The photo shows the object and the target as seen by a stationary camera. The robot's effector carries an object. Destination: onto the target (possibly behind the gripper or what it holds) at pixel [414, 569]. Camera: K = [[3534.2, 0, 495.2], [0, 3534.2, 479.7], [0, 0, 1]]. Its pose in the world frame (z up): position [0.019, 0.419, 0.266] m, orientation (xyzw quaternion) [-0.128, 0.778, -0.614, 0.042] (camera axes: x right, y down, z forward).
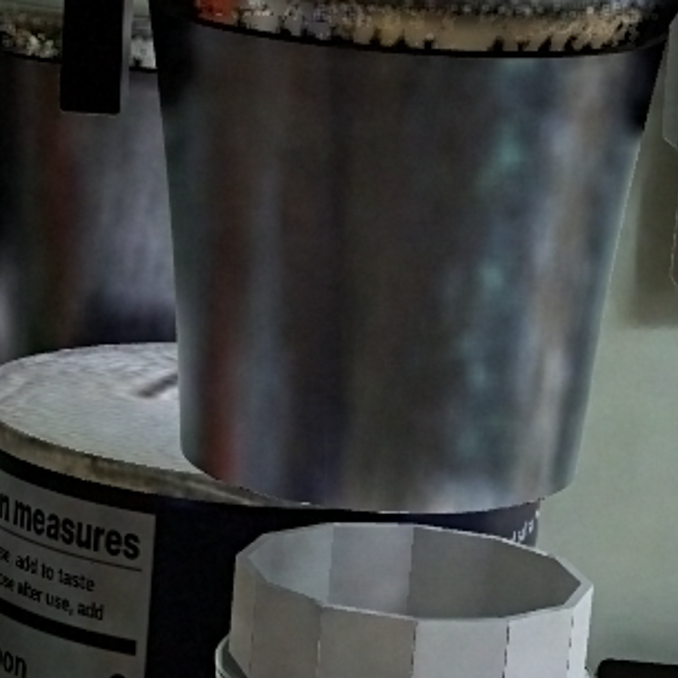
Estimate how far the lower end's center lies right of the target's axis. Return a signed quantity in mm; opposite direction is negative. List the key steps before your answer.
Lower end at (379, 457), target at (414, 569)
Gap along the axis ≈ 15.1 mm
Pushed straight on, it lands at (369, 577)
Its miss has a component of 44.7 px left
Scale that way ≈ 8.17 px/mm
Offset = 44.7 / 8.17 = 5.5 mm
So: -5.5
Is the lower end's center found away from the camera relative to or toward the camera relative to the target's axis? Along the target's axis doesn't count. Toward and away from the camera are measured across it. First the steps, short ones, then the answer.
Lower end at (379, 457), target at (414, 569)
Gap along the axis ≈ 15.1 mm
Pushed straight on, it lands at (369, 577)
Its miss has a component of 11.5 px toward the camera
Scale that way ≈ 2.21 px/mm
Offset = 11.5 / 2.21 = 5.2 mm
So: Toward
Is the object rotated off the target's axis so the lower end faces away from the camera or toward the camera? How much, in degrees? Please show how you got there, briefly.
If it were straight, the object would be seen about 76° from end-on
It's seen about 75° from end-on
Its upper end leans 76 - 75 = 1° toward the camera, so its lower end points away from the camera
So: 1° away
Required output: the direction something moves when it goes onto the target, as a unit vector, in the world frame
[0.00, 0.00, -1.00]
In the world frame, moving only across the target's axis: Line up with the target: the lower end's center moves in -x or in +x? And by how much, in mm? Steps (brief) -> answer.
Move right ≈ 5.5 mm, along [-0.97, -0.26, 0.00]
Move away from the camera ≈ 5.2 mm, along [0.26, -0.97, 0.00]
x: 5.5 × -0.97 + 5.2 × 0.26 = -4.0 mm
So: 4.0 mm -x
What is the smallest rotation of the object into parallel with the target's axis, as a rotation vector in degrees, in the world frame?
[2, -1, 0]
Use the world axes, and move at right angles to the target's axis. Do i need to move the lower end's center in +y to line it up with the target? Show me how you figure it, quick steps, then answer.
Move right ≈ 5.5 mm, along [-0.97, -0.26, 0.00]
Move away from the camera ≈ 5.2 mm, along [0.26, -0.97, 0.00]
y: 5.5 × -0.26 + 5.2 × -0.97 = -6.5 mm
So: No
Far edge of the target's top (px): (417, 524)
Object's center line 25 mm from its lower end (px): (392, 254)
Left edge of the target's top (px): (236, 554)
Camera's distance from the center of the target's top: 43.5 cm
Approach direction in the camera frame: [-0.09, 0.97, 0.24]
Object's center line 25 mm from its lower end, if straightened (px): (396, 253)
